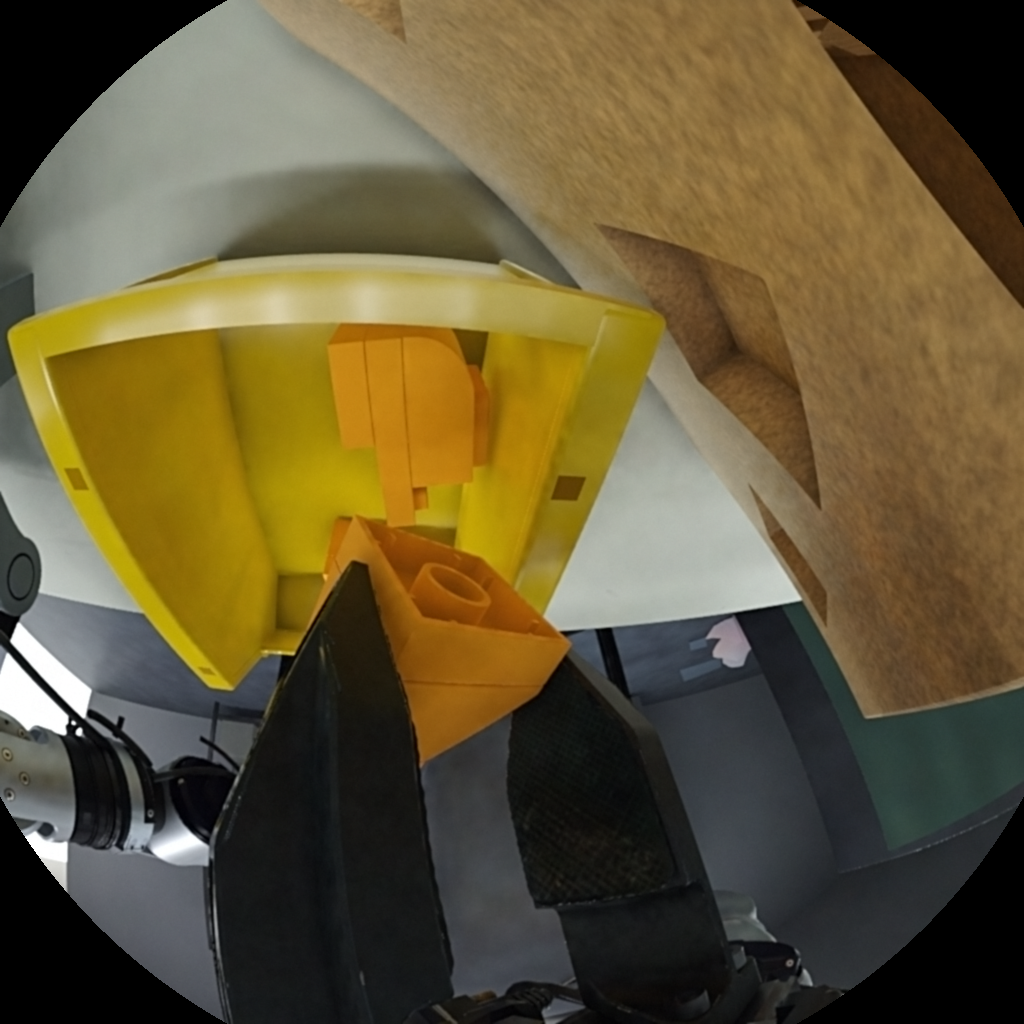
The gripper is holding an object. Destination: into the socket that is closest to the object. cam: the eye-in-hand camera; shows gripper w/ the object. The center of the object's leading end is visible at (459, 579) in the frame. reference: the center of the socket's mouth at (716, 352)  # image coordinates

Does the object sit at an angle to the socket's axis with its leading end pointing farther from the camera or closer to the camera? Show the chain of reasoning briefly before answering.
If it were straight, the object would be seen about 124° from end-on
It's seen about 108° from end-on
Its tail end leans 124 - 108 = 16° closer to the camera, so its leading end points farther from the camera
Final answer: farther
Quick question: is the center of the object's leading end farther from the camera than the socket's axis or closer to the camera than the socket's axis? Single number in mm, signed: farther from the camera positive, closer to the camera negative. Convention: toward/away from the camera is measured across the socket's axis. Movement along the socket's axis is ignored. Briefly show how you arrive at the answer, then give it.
Leading end at (459, 579), socket at (716, 352)
Gap along the axis ≈ 51.0 mm
Pushed straight in, it lands at (732, 375)
Its miss has a component of 1.4 px farther from the camera
Scale that way ≈ 1.81 px/mm
Offset = 1.4 / 1.81 = 0.8 mm
Final answer: 0.8
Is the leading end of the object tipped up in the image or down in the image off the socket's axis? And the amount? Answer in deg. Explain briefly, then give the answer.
Leading end at (459, 579)
20 mm back along its center line: (408, 669)
If it were straight, that would be at (390, 629)
The difference has a component of 41.7 px down in the image
At about 5.41 px/mm, that's 41.7 / 5.41 = 7.7 mm
Its tail end leans asin(7.7 / 20) = 23° that way, so its leading end points up in the image
Final answer: up, 23°
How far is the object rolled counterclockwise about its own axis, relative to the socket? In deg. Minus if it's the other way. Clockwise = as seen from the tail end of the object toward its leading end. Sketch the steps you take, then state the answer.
Across its leading end, its midline runs from (378, 556) to (521, 595)
Matched to the socket, that would run from (375, 550) to (526, 600)
So it's rolled about 7° clockwise
Final answer: -7
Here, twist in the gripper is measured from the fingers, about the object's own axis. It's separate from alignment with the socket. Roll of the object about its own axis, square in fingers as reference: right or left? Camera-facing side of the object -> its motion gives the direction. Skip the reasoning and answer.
right
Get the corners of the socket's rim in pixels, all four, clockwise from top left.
(591, 221), (763, 277), (821, 512), (697, 381)
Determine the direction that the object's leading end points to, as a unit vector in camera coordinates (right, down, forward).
[0.50, -0.86, -0.10]
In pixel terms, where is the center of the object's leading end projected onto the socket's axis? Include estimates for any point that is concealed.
(444, 562)
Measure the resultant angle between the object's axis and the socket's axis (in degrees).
27°
